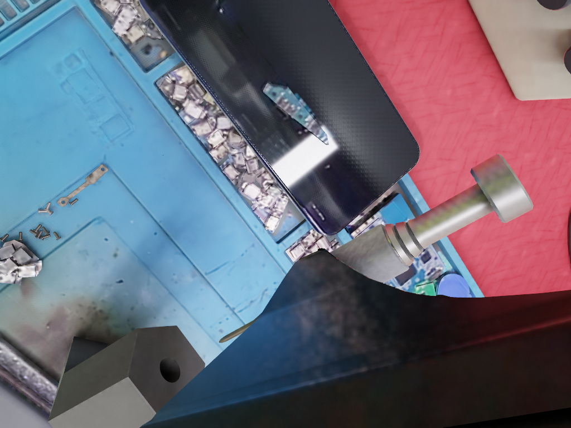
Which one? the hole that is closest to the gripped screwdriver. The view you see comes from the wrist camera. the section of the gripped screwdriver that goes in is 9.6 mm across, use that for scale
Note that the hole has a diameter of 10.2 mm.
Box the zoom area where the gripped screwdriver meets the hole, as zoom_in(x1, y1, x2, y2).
zoom_in(120, 248, 300, 428)
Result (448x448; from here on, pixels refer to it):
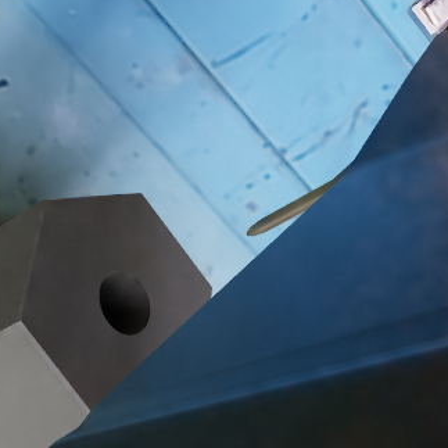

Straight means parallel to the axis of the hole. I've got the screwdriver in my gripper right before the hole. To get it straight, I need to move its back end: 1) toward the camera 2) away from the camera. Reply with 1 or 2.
1

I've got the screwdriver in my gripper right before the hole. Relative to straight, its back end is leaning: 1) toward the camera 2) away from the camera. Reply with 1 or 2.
2

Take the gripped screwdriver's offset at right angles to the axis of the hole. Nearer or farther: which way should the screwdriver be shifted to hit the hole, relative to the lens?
Farther

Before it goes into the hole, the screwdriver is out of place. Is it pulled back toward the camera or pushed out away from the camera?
Pulled back

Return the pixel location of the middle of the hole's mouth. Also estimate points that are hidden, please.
x=125, y=302

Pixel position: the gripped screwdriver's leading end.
x=247, y=234

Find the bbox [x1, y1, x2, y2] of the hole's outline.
[99, 270, 150, 335]

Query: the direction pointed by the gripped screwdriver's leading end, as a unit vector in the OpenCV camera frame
[-0.80, 0.50, 0.33]

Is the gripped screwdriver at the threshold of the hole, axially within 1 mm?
No

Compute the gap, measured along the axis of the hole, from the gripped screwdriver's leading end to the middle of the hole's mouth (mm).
30.8 mm

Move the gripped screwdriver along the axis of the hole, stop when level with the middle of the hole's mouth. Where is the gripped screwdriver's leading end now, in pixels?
x=103, y=312

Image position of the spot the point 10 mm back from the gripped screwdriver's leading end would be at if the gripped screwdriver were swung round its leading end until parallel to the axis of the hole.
x=299, y=206
